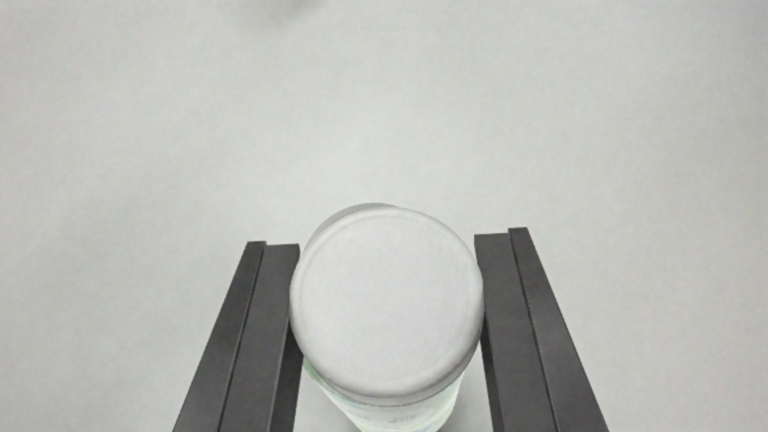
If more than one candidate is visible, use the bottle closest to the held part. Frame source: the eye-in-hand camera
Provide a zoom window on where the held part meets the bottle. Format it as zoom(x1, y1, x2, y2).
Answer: zoom(180, 20, 580, 420)
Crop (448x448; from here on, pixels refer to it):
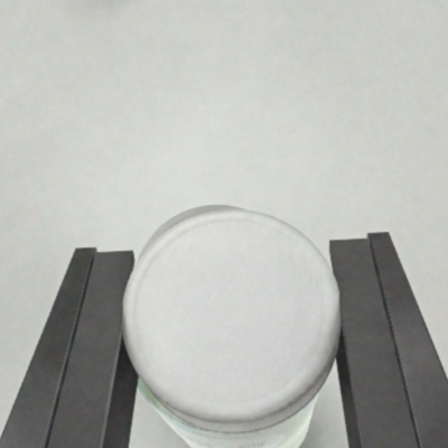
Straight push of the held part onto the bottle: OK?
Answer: Not yet. Move the held part 2 mm left and 13 mm to the far side. Then guide it straight on.
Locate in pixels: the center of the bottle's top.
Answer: x=214, y=278
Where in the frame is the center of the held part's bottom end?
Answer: x=234, y=326
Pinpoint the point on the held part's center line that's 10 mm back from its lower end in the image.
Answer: x=231, y=312
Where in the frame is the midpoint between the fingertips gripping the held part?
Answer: x=233, y=276
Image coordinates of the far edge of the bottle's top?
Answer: x=198, y=205
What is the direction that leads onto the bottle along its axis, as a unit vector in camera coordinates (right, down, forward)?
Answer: [0.06, 0.40, 0.92]
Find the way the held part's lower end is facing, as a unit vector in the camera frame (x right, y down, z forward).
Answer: [0.07, 0.39, 0.92]
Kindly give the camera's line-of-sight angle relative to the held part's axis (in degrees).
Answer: 15
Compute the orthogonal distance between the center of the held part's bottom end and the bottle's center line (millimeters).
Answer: 13
